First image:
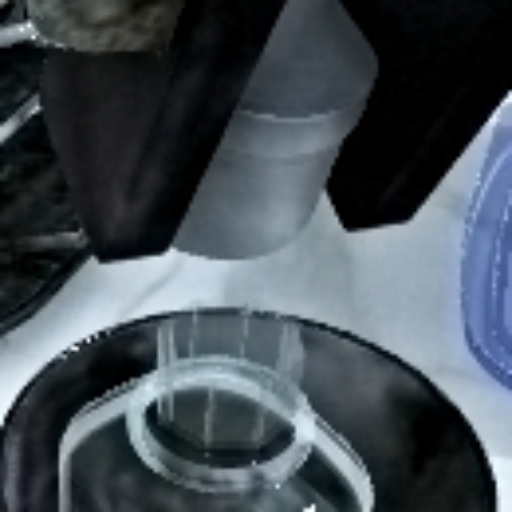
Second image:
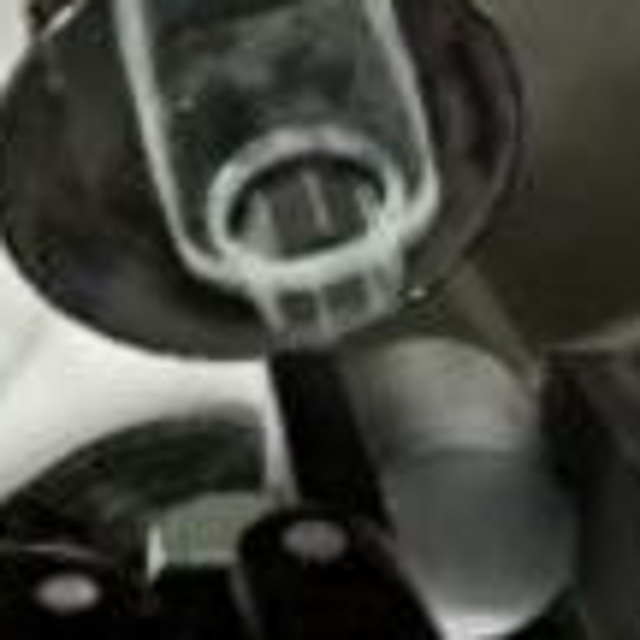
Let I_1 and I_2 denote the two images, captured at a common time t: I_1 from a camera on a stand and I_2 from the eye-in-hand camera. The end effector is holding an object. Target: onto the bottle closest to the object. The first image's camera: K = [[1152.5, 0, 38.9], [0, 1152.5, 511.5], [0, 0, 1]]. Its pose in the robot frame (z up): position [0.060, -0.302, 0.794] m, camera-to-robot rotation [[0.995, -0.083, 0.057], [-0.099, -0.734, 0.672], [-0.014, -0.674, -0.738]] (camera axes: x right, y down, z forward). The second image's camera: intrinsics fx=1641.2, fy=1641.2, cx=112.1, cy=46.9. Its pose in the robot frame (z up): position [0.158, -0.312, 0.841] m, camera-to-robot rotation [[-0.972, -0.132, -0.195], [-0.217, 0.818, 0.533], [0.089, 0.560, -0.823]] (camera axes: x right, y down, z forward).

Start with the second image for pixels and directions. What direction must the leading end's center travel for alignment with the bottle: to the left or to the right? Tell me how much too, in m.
0.0049 m left
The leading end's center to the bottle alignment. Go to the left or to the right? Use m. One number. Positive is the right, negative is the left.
-0.0049
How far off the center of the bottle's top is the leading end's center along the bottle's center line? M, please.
0.0228 m
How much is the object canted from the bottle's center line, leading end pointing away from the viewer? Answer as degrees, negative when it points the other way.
14.3
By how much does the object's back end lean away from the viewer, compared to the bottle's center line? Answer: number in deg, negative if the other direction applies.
-14.3
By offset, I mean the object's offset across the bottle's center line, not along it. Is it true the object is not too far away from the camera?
No
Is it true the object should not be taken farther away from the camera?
Yes
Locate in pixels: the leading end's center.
x=420, y=433
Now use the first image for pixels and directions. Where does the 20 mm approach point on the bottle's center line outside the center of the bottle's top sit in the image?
x=251, y=196
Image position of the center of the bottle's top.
x=231, y=339
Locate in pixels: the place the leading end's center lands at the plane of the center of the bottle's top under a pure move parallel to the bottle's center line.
x=191, y=346
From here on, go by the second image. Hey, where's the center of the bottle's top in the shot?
x=328, y=285
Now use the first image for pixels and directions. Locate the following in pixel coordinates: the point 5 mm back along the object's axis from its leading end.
x=221, y=144
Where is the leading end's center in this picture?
x=209, y=180
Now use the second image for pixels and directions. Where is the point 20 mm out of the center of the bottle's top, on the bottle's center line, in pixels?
x=365, y=414
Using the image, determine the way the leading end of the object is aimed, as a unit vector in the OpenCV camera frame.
[-0.02, -0.35, 0.94]
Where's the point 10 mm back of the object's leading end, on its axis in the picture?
x=439, y=491
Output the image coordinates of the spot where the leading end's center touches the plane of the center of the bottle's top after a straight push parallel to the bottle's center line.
x=372, y=284
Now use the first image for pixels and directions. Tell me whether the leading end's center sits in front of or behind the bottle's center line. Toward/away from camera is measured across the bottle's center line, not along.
in front
